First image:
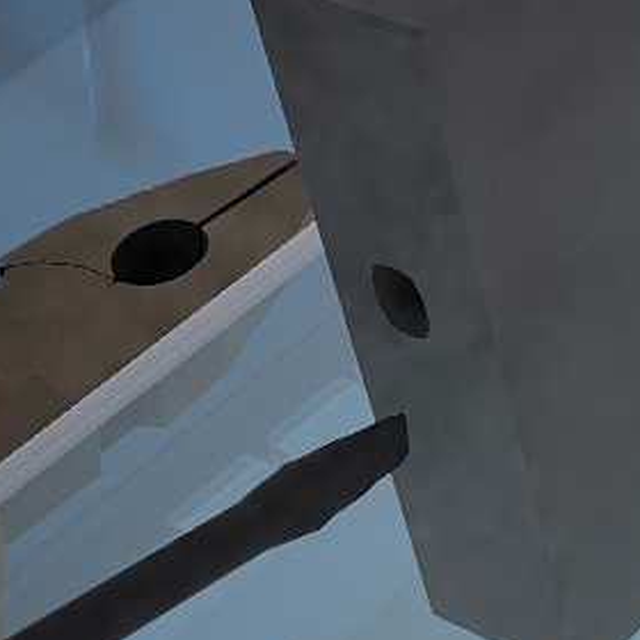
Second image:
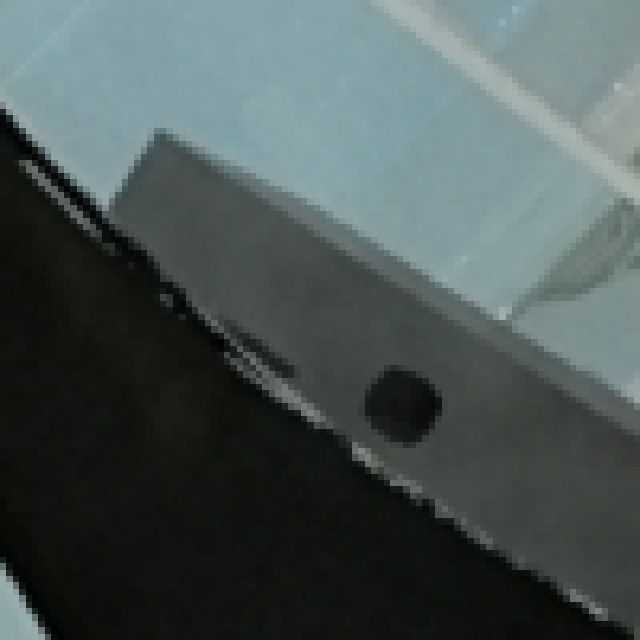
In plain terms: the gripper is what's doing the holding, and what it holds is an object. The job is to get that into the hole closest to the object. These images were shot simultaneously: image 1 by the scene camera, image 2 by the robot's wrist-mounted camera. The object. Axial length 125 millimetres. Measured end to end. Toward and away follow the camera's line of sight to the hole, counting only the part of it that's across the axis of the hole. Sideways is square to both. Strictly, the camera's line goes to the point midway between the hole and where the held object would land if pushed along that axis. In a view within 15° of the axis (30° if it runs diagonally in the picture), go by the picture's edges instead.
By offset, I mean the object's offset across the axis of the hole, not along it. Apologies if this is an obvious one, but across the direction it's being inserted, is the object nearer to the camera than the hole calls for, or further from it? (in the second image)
further
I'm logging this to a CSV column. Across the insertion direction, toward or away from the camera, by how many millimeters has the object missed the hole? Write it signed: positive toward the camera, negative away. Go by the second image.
-9
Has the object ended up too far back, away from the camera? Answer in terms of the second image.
Yes
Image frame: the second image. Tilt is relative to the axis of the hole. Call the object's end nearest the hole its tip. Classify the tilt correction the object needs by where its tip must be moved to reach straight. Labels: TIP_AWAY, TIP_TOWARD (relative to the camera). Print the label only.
TIP_TOWARD
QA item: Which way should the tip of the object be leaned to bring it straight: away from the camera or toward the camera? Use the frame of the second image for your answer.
The tip should be leaned 11° toward the camera.
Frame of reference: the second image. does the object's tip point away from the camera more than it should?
yes
